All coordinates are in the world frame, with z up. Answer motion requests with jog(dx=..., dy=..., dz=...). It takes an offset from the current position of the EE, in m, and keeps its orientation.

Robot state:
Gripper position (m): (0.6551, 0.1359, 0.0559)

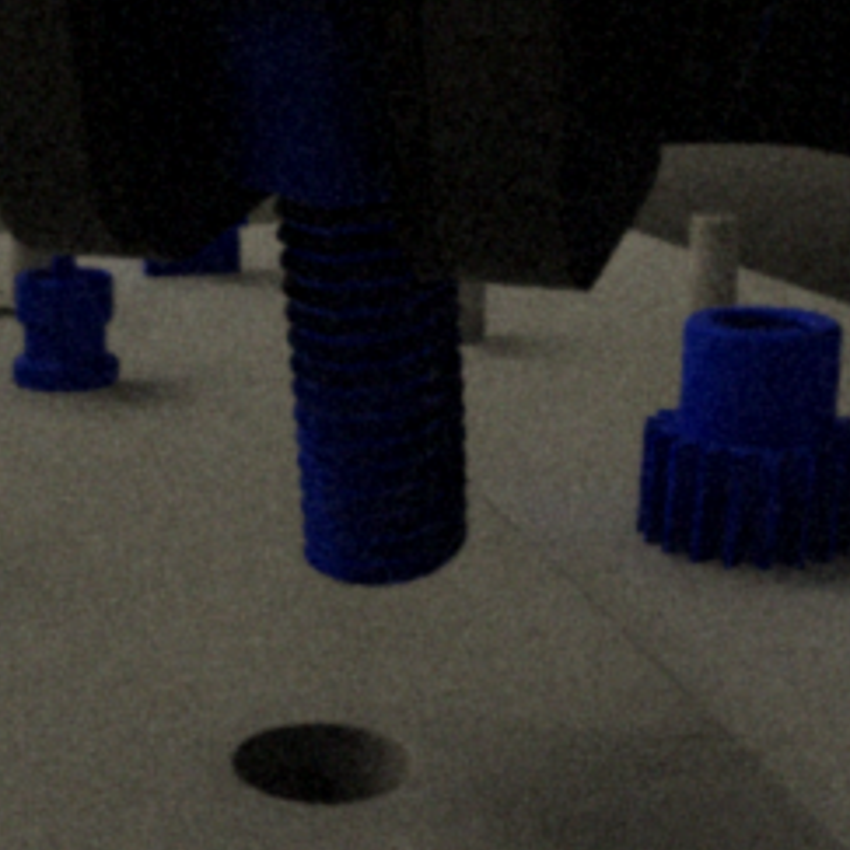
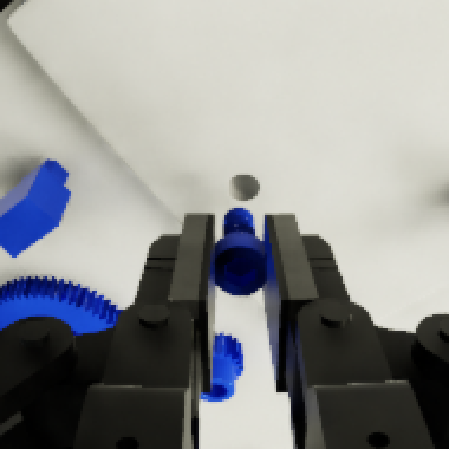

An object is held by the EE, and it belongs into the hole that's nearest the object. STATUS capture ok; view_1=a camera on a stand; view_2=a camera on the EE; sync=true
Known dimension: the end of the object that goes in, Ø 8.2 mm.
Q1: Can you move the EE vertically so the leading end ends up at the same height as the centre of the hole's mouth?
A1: jog(dx=0.0000, dy=0.0000, dz=-0.0108)
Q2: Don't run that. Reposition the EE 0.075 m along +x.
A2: jog(dx=0.0750, dy=0.0000, dz=0.0000)
